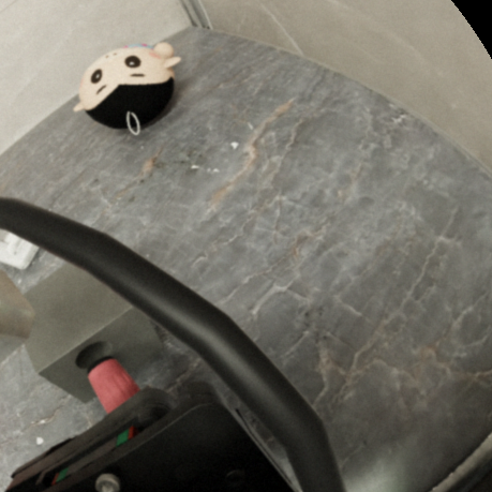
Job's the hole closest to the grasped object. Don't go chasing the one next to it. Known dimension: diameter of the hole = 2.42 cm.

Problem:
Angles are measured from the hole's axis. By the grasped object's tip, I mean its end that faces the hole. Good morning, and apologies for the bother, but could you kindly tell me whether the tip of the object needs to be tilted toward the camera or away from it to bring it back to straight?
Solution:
Away
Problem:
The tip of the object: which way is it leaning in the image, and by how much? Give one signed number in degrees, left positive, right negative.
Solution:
2.5°
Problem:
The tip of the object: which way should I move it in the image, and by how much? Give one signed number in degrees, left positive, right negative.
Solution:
-2.5°
